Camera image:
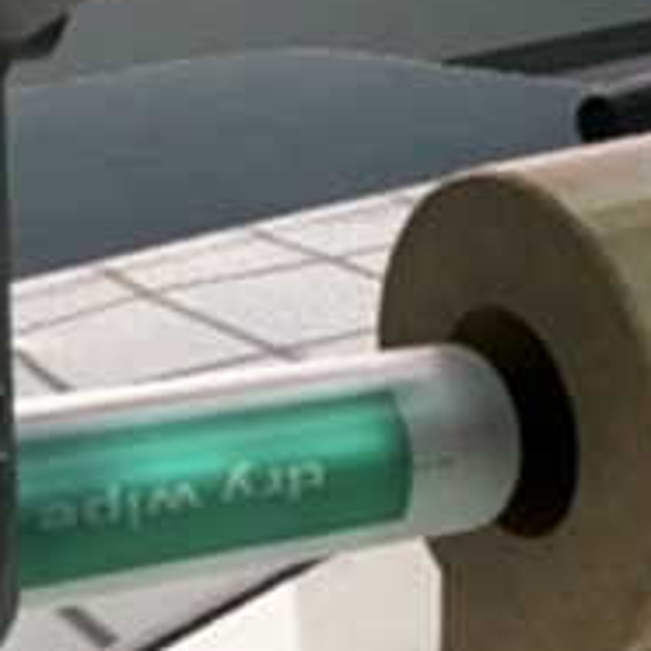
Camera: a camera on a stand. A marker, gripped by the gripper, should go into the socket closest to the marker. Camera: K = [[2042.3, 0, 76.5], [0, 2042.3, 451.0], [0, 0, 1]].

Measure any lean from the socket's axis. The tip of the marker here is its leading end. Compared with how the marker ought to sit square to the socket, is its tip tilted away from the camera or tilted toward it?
Away from the camera
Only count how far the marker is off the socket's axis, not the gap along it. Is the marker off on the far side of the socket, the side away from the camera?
Yes
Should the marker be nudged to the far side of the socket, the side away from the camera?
No
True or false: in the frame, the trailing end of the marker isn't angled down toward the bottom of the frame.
True
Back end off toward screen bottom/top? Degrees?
Toward screen top, 4°
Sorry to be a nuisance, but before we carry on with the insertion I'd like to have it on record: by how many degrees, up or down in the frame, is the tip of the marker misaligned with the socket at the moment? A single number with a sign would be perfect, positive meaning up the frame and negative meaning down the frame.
-4°
